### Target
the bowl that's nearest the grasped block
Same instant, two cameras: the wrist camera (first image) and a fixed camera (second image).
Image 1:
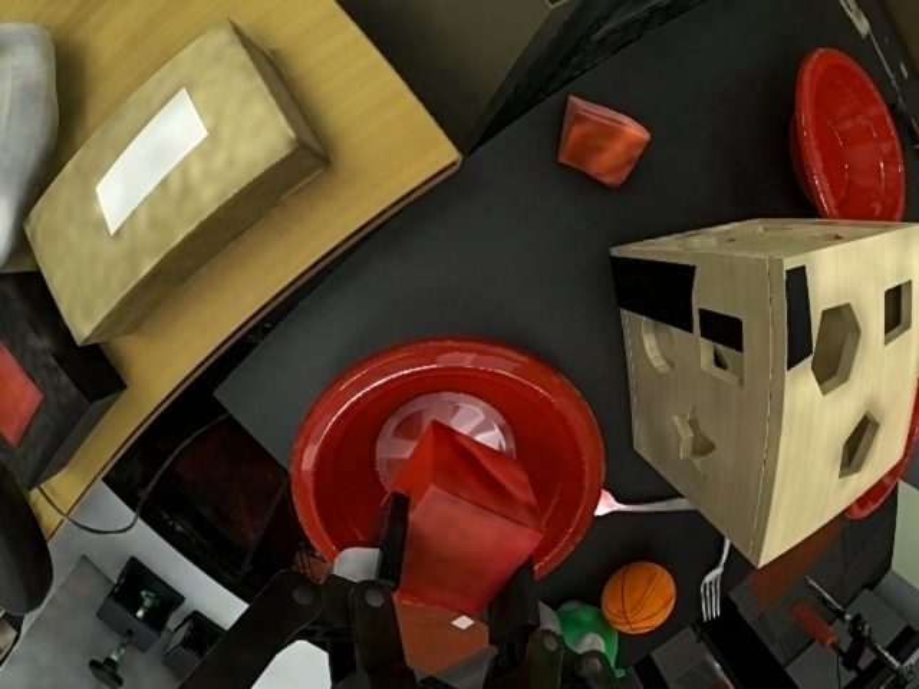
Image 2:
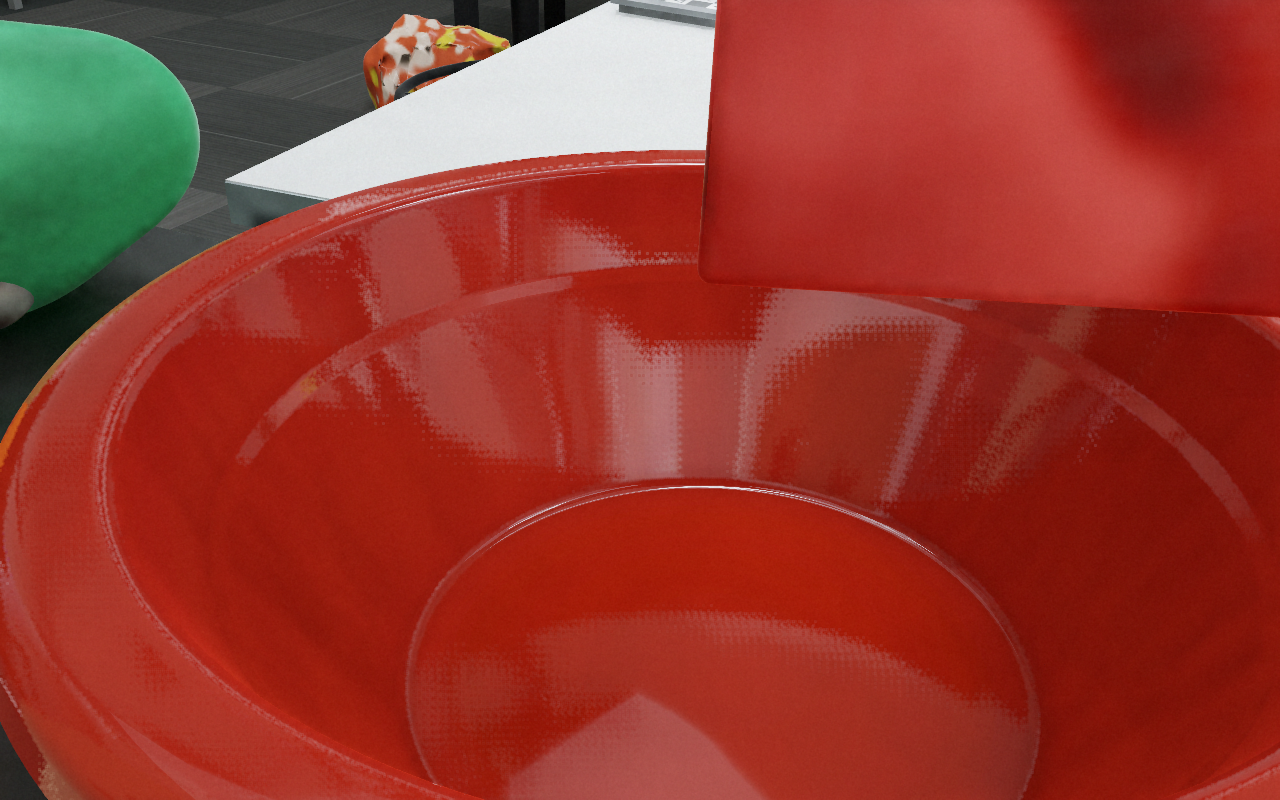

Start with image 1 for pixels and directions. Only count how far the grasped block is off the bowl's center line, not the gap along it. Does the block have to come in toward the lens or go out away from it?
out
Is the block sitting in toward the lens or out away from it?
in
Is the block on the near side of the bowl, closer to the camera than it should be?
Yes
